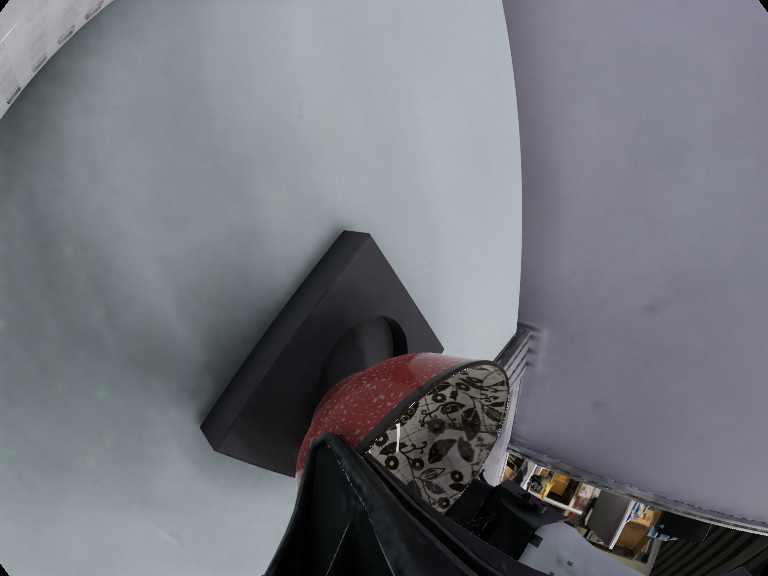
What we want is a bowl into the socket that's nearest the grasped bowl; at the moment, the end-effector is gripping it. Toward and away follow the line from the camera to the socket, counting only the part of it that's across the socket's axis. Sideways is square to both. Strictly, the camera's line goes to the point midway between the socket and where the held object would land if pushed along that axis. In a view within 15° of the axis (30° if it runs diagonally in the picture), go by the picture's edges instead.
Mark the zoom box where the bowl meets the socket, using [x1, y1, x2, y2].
[160, 196, 540, 576]
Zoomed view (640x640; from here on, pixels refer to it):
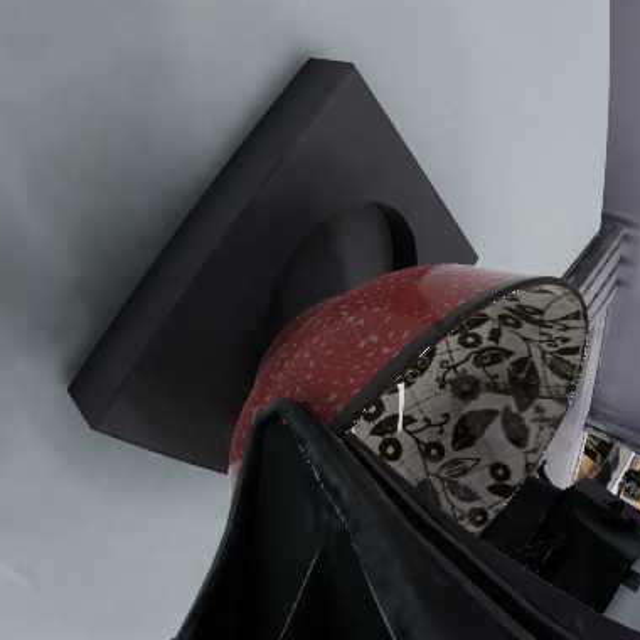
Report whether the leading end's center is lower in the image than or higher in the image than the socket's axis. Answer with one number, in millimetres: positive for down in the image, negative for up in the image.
22
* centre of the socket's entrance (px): [349, 303]
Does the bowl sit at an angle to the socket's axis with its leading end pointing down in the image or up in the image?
up
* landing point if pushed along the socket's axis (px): [303, 351]
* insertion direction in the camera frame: [-0.73, -0.20, 0.65]
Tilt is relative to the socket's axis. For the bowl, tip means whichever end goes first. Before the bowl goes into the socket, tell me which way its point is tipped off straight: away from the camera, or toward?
Away
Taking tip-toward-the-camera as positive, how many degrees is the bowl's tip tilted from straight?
-2 degrees
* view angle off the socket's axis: 52°
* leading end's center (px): [325, 365]
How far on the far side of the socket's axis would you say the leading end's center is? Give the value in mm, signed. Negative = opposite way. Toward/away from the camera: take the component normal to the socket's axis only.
-8
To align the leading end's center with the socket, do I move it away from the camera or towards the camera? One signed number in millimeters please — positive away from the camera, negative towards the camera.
8
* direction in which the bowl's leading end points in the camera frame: [-0.64, -0.28, 0.71]
